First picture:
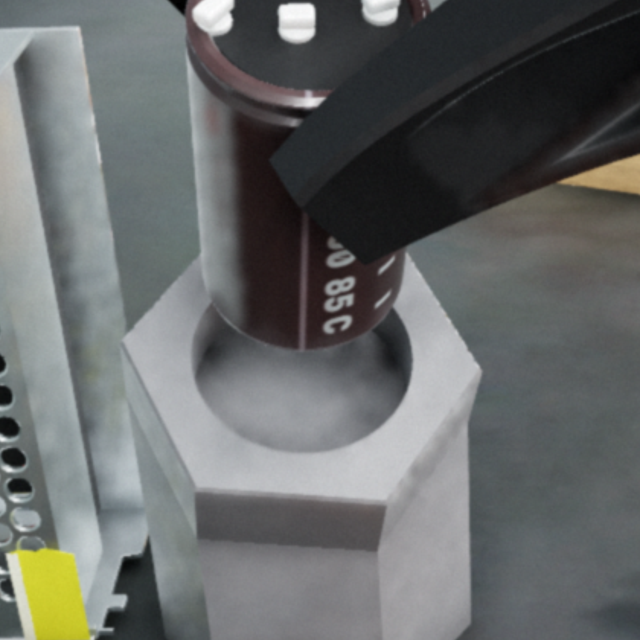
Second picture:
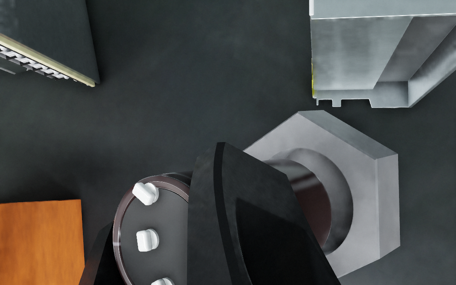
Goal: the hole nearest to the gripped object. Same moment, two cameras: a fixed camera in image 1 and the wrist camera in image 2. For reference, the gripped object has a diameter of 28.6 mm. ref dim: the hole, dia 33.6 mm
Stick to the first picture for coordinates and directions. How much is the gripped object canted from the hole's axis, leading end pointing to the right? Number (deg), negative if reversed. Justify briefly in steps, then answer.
Leading end at (303, 272)
50 mm back along its center line: (310, 12)
If it were straight, that would be at (320, 19)
The difference has a component of 10.8 px to the left
At about 8.81 px/mm, that's 10.8 / 8.81 = 1.2 mm
Its back end leans asin(1.2 / 50) = 1° that way, so its leading end points to the right
Final answer: 1
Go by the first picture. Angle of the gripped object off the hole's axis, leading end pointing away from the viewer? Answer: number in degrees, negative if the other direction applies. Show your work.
If it were straight, the gripped object would be seen about 35° from end-on
It's seen about 36° from end-on
Its back end leans 36 - 35 = 1° away from the viewer, so its leading end points toward the viewer
Final answer: -1
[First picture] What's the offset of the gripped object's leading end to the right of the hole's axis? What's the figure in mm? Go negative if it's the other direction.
-0.8
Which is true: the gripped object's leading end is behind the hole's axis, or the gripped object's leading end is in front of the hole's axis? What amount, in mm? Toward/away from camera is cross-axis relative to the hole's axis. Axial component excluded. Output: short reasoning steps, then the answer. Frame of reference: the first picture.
The first picture: leading end at (303, 272), hole at (302, 355)
The second picture: leading end at (285, 210), hole at (300, 203)
Let g be the gap along the axis, d the offset away from the first picture's camera, and s the offset to the right in the first picture
s ≈ -0.8 mm
In the first picture it looks 11.9 mm out along the axis: 0.53 g + 0.85 d = 11.9
In the second picture it looks 4.5 mm out along the axis: 0.51 g - 0.81 d + 0.27 s = 4.5
Solving: g = 15.8 mm, d = 4.1 mm
Final answer: behind, 4.1 mm
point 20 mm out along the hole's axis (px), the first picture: (308, 279)
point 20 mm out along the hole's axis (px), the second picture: (264, 215)
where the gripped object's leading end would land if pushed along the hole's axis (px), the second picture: (312, 201)
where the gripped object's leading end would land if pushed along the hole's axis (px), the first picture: (299, 332)
